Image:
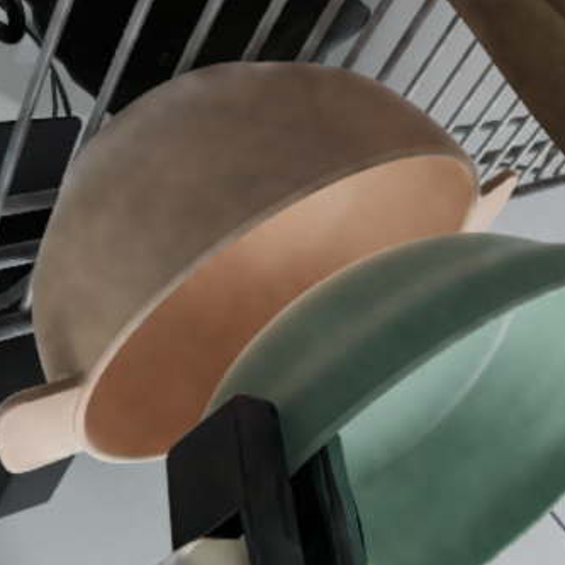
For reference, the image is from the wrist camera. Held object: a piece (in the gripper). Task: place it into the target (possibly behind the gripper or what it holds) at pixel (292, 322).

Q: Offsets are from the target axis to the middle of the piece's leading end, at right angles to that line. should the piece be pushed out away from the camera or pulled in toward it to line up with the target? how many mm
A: pushed out away from the camera, 13 mm

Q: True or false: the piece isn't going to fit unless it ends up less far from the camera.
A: False

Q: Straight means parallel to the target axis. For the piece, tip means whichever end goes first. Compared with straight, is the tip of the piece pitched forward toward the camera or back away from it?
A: The tip is pitched back away from the camera.

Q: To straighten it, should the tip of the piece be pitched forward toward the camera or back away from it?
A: The tip should be pitched forward toward the camera.

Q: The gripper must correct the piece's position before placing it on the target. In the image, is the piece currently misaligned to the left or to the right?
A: To the right

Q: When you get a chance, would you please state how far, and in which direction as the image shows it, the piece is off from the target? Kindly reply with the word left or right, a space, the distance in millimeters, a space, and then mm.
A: right 5 mm
